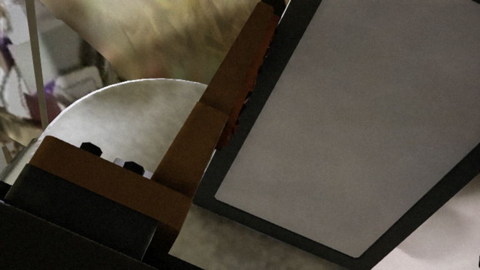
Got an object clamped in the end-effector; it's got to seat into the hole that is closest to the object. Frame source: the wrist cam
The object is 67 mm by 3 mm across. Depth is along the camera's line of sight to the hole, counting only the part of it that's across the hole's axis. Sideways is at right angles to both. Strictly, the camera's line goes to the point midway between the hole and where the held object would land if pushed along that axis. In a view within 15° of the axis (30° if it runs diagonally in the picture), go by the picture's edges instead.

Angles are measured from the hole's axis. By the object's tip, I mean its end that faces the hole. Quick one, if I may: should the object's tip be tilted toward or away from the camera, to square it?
Toward
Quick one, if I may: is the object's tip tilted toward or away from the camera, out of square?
Away
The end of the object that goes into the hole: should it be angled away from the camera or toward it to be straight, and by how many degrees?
Toward the camera, 2°
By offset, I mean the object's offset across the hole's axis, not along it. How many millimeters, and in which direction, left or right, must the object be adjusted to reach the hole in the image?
28 mm, left
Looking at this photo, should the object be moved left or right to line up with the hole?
It should be moved left.
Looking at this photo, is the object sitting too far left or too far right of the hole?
It's sitting too far right.
